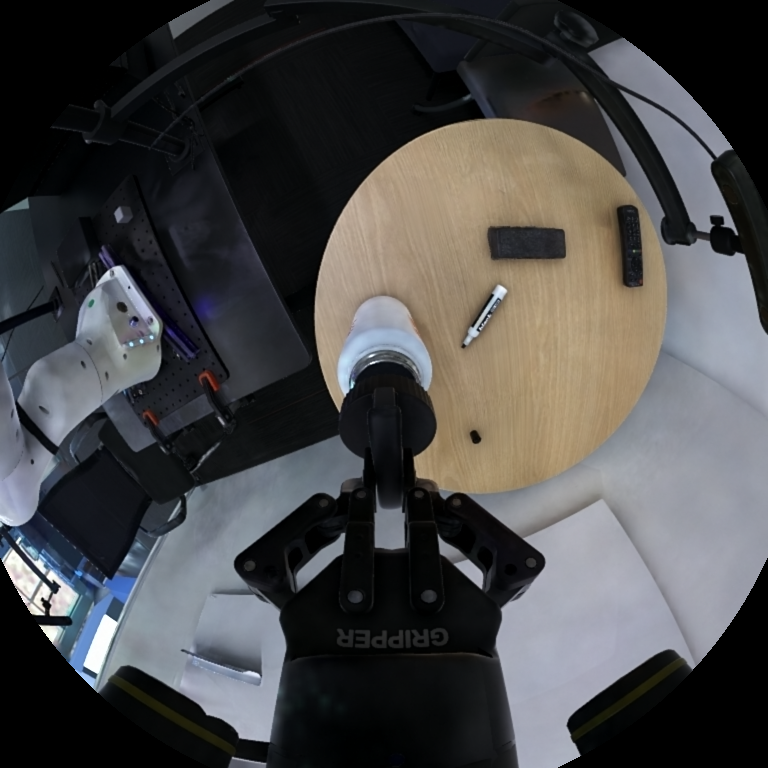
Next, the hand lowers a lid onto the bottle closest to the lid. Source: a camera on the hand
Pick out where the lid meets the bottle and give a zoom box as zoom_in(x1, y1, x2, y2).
zoom_in(270, 320, 470, 520)
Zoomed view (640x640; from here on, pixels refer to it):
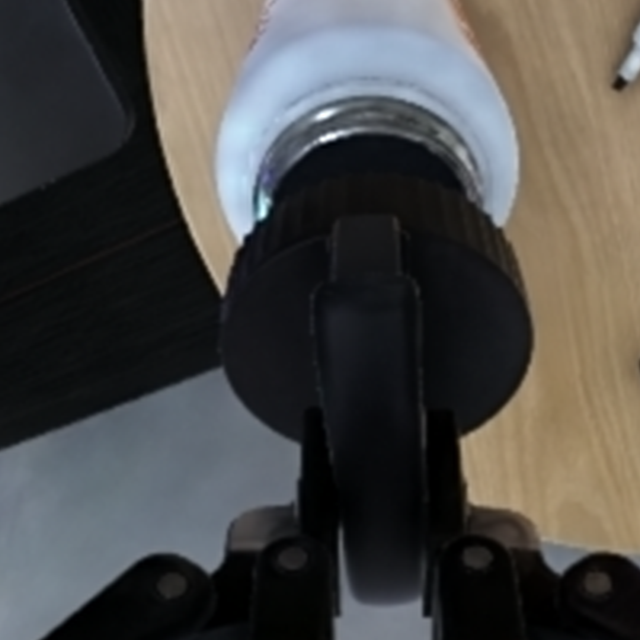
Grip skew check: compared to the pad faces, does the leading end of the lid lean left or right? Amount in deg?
1° left
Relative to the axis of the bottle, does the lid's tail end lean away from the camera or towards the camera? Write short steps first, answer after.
Leading end at (374, 294)
50 mm back along its center line: (379, 458)
If it were straight, that would be at (381, 433)
The difference has a component of 25.9 px away from the camera
At about 3.97 px/mm, that's 25.9 / 3.97 = 6.5 mm
Its tail end leans asin(6.5 / 50) = 7° that way, so its leading end points towards the camera
So: Away
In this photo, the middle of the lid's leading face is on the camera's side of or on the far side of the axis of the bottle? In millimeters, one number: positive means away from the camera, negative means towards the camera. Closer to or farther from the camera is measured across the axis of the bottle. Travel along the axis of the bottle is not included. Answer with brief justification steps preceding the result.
Leading end at (374, 294), bottle at (369, 230)
Gap along the axis ≈ 30.8 mm
Pushed straight on, it lands at (371, 232)
Its miss has a component of 2.6 px away from the camera
Scale that way ≈ 3.41 px/mm
Offset = 2.6 / 3.41 = 0.8 mm
So: +0.8
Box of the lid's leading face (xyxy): [229, 169, 520, 397]
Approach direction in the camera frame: [-0.02, -0.44, 0.90]
